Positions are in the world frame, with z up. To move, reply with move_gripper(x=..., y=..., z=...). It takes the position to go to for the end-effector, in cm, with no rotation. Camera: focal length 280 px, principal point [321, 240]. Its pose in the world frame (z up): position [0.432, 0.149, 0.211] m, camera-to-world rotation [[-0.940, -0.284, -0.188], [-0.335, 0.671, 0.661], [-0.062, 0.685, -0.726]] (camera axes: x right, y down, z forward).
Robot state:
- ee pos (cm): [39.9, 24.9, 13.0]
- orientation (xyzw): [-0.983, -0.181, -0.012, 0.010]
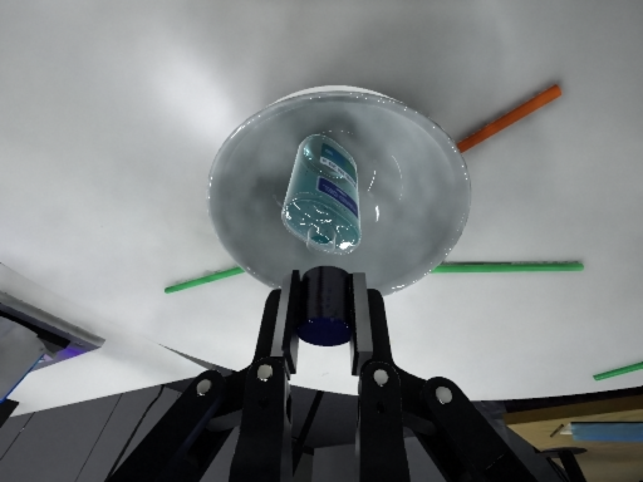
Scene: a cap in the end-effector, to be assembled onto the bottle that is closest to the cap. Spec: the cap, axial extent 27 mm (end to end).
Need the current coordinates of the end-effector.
[39.9, 24.9, 13.0]
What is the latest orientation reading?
[-0.983, -0.181, -0.012, 0.010]
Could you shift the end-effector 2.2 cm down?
move_gripper(x=39.9, y=24.9, z=10.8)
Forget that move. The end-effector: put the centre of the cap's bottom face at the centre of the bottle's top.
move_gripper(x=40.3, y=25.0, z=9.8)
